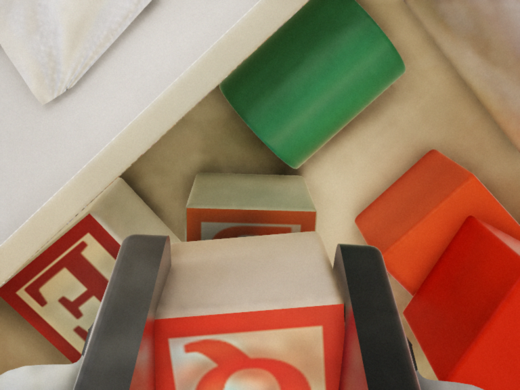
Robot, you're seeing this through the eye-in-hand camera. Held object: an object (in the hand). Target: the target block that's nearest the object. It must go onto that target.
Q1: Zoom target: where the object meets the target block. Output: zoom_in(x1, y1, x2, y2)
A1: zoom_in(150, 130, 410, 390)
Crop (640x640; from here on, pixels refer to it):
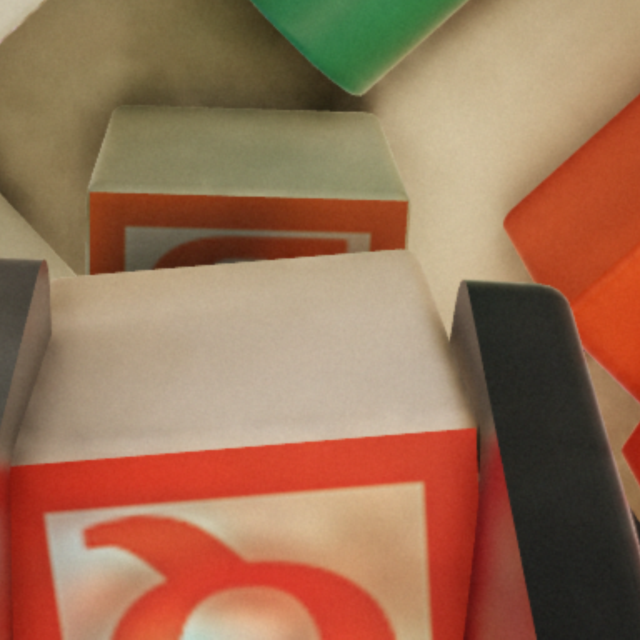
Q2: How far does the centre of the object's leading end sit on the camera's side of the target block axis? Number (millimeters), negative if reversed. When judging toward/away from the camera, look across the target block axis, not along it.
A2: -0.3
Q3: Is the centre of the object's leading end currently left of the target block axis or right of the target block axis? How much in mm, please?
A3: right, 0.1 mm
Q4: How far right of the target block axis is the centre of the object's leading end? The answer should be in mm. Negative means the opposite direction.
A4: 0.1
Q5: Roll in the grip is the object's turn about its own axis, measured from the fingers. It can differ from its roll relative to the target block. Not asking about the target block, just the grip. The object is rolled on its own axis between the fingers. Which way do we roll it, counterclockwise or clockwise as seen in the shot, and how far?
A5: Clockwise, 7°
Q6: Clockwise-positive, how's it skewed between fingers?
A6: -7°
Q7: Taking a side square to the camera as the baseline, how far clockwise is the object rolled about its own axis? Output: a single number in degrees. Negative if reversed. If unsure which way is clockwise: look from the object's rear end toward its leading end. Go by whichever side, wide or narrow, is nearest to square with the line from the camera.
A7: -4
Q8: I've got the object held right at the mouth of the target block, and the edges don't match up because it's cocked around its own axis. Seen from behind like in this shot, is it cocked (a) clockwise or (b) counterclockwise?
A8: b
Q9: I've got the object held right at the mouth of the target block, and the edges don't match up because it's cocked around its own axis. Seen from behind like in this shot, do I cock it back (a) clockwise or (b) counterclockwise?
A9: a
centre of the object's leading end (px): (246, 430)
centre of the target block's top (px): (244, 342)
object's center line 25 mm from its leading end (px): (249, 615)
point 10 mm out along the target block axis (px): (245, 391)
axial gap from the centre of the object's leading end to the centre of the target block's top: 16.4 mm
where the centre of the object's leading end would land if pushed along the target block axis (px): (244, 345)
